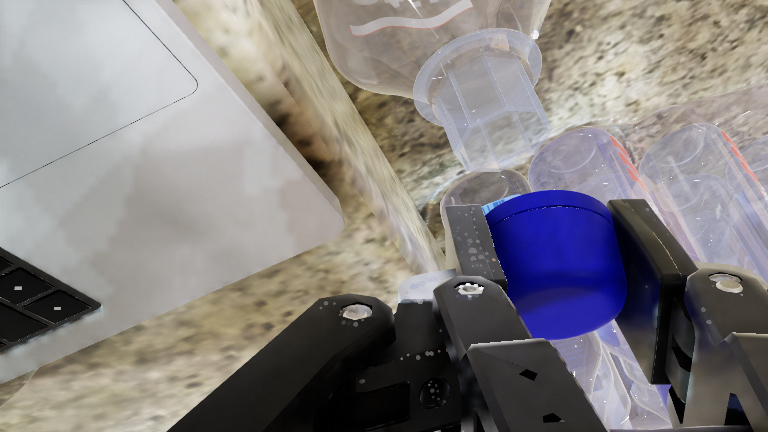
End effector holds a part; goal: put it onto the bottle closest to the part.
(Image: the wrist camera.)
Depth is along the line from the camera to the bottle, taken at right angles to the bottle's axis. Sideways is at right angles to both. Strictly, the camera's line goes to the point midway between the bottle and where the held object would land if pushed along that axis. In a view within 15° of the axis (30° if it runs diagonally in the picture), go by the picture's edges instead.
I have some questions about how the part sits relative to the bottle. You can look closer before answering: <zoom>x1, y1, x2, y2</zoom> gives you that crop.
<zoom>340, 20, 670, 350</zoom>
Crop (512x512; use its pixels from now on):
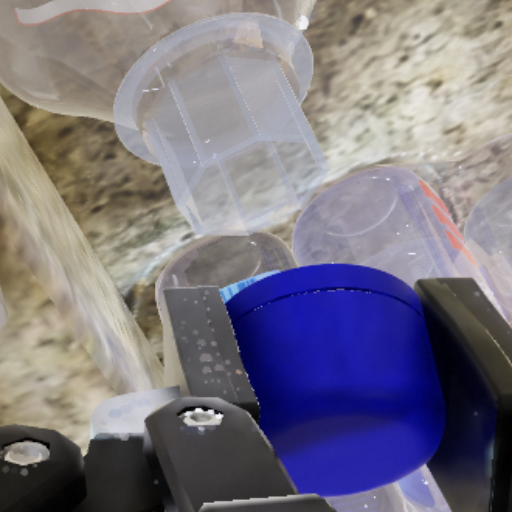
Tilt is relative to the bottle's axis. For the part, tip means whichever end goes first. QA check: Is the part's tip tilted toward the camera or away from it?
The tip is tilted 6° away from the camera.
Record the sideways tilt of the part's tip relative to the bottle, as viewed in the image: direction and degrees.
Right, 11°
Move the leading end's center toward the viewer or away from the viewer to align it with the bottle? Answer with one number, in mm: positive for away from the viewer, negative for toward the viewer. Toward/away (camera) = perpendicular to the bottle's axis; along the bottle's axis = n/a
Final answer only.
-2.0
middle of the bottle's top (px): (253, 187)
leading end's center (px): (314, 326)
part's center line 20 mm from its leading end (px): (336, 453)
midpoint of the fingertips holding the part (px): (310, 353)
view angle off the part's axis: 57°
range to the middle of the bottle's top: 18.2 cm
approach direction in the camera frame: [-0.24, -0.80, 0.55]
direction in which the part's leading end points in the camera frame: [-0.02, -0.81, 0.58]
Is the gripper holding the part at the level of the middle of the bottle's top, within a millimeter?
no
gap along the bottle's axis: 24.4 mm
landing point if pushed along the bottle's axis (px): (257, 194)
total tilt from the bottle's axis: 13°
